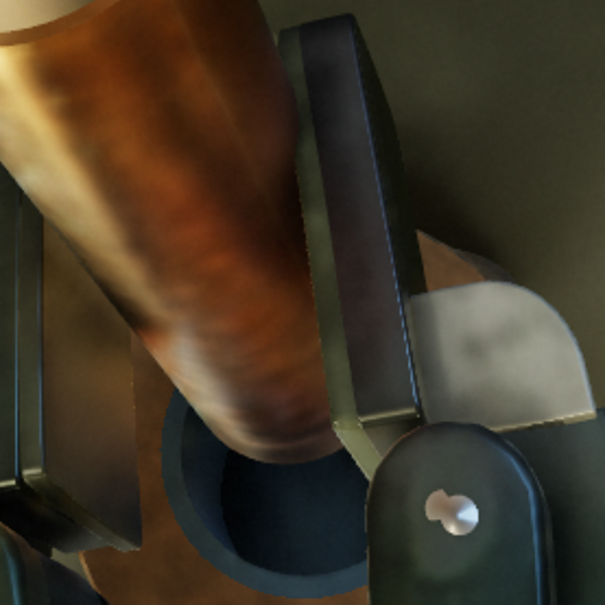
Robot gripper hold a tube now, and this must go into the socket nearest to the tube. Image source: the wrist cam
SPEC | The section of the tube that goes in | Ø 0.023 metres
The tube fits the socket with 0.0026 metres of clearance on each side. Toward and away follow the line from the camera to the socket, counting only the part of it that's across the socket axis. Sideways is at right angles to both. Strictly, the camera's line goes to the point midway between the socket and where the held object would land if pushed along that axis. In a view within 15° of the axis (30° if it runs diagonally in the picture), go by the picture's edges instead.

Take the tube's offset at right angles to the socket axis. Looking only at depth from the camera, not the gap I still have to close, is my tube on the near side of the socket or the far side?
It's on the far side.
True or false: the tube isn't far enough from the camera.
False
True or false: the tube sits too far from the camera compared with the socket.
True
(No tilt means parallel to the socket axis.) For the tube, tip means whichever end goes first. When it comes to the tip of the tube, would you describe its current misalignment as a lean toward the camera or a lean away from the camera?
Toward
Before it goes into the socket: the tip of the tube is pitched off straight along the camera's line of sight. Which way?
Toward the lens
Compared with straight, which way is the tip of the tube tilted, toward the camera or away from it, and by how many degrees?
Toward the camera, 4°
